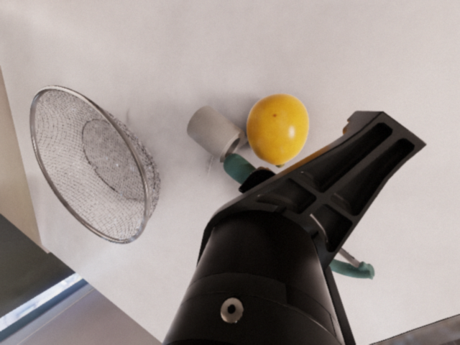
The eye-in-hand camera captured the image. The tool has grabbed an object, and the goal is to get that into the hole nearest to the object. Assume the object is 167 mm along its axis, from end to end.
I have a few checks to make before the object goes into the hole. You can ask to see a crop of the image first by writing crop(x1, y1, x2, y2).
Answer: crop(180, 110, 280, 210)
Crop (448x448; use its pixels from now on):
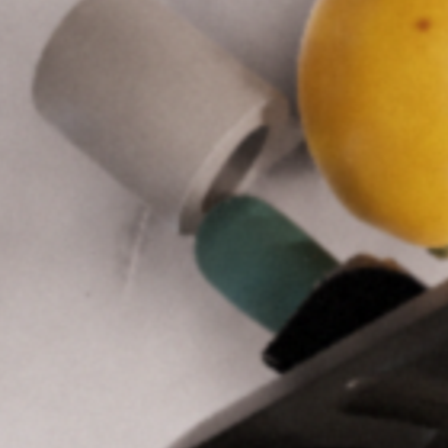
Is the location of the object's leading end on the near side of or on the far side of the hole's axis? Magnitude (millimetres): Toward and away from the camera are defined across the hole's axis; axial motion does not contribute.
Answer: Hard to tell from this view: probably between 4.0 mm to the near side and 8.0 mm to the far side. A closer look or another angle would help.
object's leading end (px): (207, 217)
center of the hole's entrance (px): (235, 169)
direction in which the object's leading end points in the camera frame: [-0.74, -0.63, 0.23]
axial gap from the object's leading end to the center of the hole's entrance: 1.4 mm
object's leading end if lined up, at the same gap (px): (239, 173)
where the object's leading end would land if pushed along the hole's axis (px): (203, 213)
